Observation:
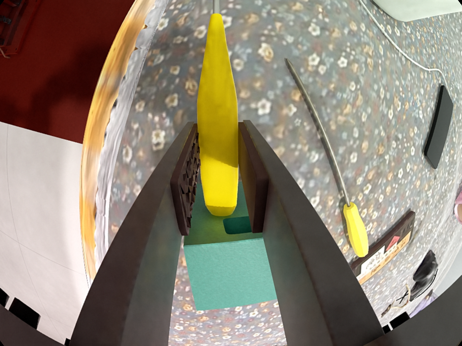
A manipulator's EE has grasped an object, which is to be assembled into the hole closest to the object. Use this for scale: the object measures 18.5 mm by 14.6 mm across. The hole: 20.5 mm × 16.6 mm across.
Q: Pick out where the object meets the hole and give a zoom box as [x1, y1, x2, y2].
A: [130, 100, 300, 270]
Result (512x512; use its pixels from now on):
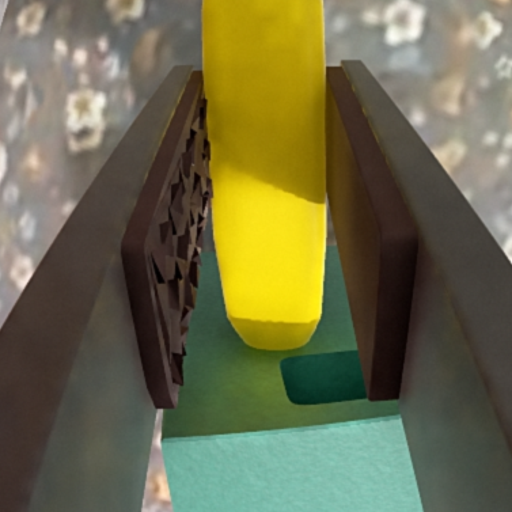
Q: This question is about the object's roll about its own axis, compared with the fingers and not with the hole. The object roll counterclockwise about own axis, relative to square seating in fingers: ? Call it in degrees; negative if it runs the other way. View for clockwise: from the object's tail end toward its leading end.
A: -4.9
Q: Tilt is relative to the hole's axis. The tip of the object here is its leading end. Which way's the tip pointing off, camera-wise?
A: Away from the camera.
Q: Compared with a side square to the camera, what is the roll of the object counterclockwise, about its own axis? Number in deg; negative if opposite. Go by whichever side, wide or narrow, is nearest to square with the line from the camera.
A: -5.3
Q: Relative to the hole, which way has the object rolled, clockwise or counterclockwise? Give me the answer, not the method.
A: clockwise
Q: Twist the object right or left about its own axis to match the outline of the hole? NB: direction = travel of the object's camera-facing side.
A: right
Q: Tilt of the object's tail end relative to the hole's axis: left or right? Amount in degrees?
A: 0.5° right
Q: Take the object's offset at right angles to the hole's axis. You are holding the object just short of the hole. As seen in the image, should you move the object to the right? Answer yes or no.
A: Yes
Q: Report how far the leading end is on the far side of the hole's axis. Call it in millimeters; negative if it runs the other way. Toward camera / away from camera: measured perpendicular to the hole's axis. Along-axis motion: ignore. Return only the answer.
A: +12.9
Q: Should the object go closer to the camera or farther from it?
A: Closer
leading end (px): (276, 333)
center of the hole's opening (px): (342, 374)
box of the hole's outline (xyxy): [277, 346, 414, 407]
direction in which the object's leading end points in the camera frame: [0.01, 0.89, 0.45]
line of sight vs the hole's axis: 59.3°
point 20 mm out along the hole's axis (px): (342, 265)
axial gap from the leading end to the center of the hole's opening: 1.7 mm
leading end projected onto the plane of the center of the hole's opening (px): (276, 341)
